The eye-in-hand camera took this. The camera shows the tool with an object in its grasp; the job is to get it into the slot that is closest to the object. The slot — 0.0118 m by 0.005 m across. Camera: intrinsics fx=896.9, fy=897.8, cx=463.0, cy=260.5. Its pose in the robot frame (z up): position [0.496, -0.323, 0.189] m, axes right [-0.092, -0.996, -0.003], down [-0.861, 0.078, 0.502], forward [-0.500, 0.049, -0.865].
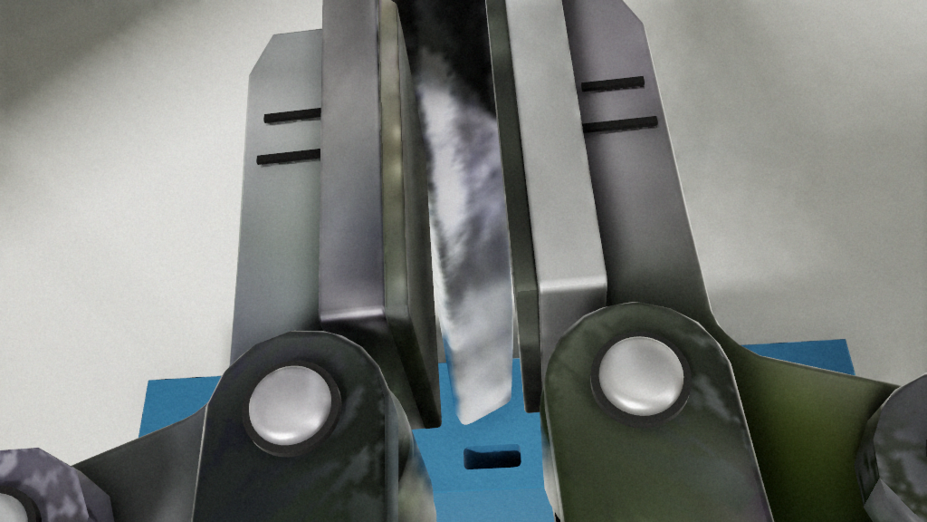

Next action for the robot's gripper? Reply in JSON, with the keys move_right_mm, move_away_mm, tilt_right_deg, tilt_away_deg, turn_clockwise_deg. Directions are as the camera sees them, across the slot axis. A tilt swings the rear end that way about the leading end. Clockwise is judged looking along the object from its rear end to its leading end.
{"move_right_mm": 0.1, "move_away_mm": 0.4, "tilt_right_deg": -1, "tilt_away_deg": -1, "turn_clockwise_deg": 27}
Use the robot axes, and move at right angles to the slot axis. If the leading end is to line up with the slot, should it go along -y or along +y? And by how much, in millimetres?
-y, 0.1 mm
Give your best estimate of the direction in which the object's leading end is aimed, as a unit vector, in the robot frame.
[-0.89, 0.01, -0.46]
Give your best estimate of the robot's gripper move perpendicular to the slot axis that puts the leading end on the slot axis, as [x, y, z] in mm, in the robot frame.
[0.2, -0.1, -0.4]
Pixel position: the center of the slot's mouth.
(492,456)
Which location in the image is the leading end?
(483,405)
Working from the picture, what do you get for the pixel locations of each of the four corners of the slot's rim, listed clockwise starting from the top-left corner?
(463,446), (520,443), (521,466), (464,469)
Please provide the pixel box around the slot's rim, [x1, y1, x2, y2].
[463, 443, 521, 469]
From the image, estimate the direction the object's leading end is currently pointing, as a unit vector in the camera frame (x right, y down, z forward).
[0.07, 0.54, 0.84]
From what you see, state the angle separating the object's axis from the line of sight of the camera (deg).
23 deg
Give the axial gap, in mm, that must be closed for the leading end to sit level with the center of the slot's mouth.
28.1 mm
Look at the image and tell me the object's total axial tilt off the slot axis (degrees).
1 deg
